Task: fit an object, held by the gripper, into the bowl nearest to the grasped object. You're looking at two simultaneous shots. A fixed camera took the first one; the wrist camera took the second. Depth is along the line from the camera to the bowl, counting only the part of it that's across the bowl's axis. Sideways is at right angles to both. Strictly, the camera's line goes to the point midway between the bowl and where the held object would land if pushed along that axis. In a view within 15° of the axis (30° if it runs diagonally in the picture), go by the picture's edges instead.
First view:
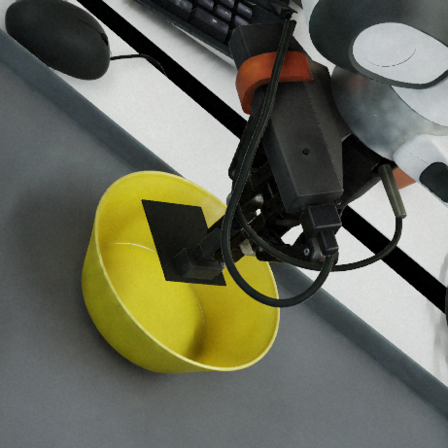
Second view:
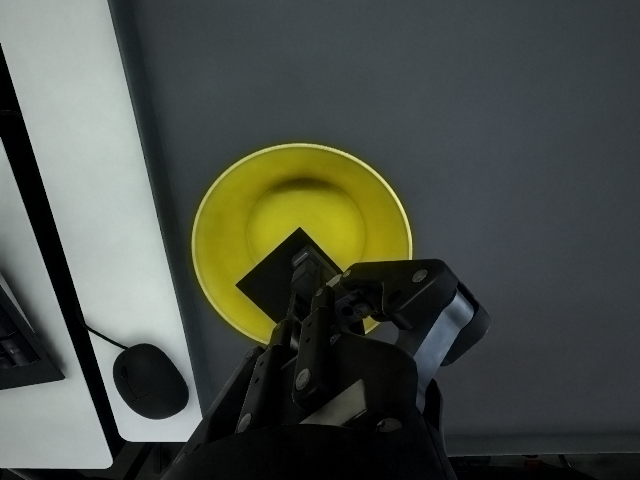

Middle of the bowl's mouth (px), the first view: (190, 267)
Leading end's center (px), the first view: (183, 243)
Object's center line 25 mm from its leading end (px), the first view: (202, 227)
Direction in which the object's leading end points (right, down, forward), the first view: [-0.59, 0.50, 0.63]
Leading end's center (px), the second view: (293, 283)
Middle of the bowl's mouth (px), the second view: (301, 259)
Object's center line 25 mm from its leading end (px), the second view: (290, 298)
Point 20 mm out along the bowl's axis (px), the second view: (299, 269)
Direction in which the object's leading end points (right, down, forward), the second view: [0.02, -0.28, 0.96]
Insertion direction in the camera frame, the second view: [0.02, -0.29, 0.96]
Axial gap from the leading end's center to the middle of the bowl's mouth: 9.1 mm
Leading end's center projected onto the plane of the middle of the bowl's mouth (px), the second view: (295, 278)
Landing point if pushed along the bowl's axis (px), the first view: (176, 249)
